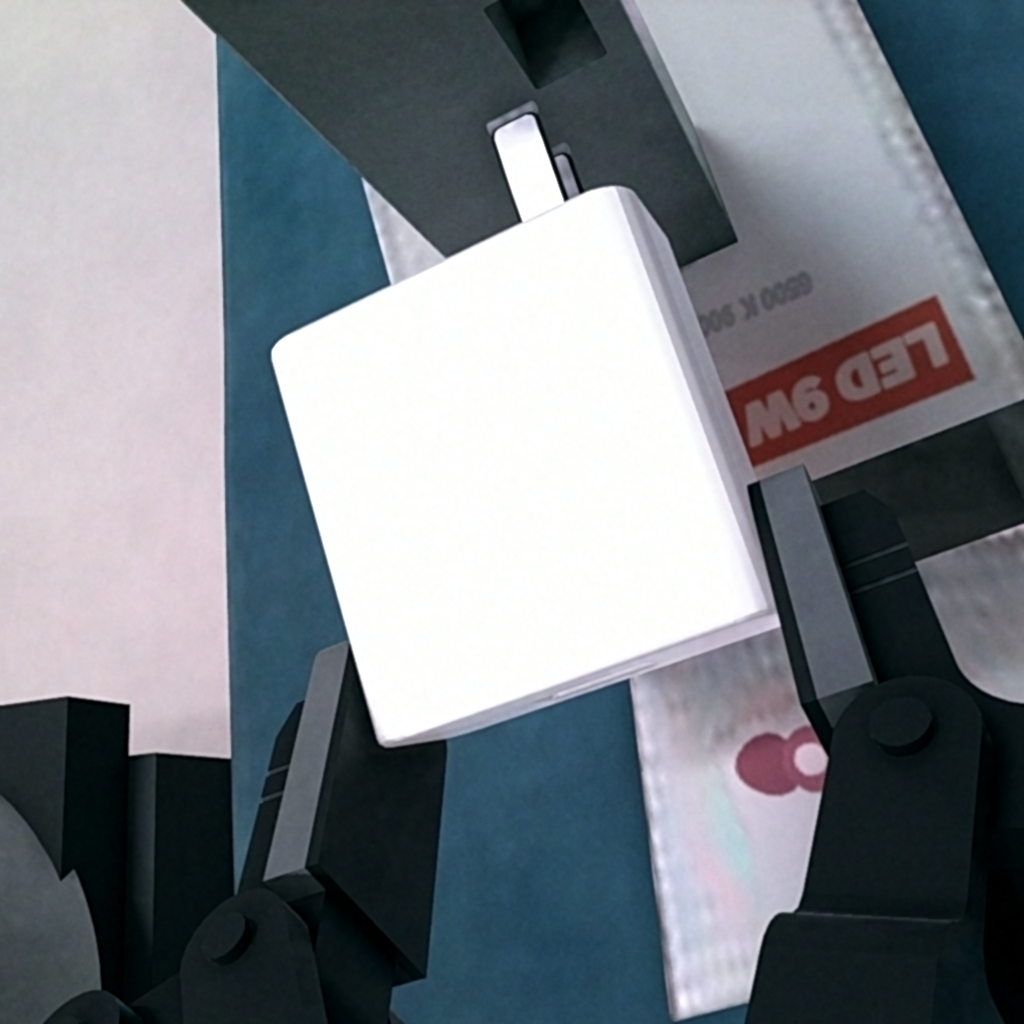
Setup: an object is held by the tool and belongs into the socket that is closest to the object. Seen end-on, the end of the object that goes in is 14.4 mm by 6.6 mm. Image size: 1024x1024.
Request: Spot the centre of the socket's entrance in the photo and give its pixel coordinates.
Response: (547, 32)

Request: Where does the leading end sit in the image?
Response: (527, 133)

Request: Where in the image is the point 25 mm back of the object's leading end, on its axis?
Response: (588, 306)

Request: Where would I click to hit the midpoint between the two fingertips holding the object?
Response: (583, 633)

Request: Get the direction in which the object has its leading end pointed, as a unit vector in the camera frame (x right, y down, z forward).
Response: [-0.30, -0.93, 0.23]

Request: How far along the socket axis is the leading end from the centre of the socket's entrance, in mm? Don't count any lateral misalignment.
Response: 12 mm

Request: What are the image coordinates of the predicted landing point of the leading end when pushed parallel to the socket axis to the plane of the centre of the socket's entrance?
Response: (503, 58)

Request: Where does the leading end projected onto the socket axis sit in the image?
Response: (574, 107)

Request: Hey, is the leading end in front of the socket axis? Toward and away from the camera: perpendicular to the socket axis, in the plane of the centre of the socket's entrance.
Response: No

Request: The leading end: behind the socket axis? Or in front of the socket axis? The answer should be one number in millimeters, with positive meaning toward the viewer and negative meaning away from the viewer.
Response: -2

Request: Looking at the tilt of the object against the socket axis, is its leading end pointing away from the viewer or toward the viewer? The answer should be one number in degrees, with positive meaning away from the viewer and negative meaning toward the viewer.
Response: -7

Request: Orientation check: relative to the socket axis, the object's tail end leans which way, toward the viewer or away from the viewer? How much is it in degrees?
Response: 7 deg away

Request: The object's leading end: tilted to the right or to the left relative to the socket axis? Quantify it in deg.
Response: 1 deg left

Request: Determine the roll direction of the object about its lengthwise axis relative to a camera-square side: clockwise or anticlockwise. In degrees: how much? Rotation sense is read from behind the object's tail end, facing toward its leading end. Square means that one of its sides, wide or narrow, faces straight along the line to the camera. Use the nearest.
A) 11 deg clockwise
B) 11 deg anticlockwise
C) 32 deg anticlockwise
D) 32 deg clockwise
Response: B

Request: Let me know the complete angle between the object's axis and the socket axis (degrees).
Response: 7
